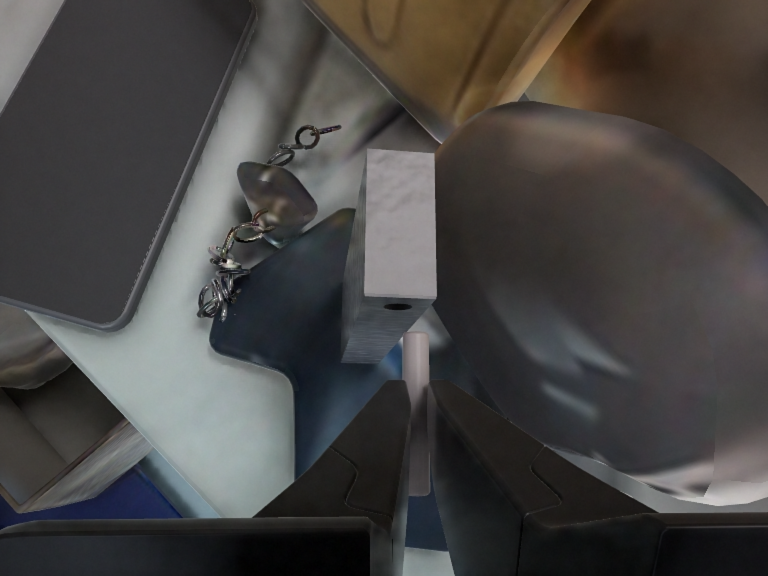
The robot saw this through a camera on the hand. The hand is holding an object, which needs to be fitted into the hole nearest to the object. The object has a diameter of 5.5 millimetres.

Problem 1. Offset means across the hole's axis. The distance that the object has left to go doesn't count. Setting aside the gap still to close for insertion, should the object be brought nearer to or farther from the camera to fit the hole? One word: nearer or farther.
nearer
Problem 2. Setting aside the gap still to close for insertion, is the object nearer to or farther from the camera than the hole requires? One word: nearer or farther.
farther
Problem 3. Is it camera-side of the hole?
No.
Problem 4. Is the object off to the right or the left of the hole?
It's off to the right.
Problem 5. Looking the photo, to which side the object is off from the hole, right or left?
Right
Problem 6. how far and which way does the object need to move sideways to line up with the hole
3.8 mm left
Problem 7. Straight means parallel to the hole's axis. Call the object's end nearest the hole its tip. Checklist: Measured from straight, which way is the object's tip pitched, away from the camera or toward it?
The tip is pitched 4° toward the camera.
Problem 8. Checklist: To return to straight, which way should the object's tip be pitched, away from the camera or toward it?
The tip should be pitched 4° away from the camera.
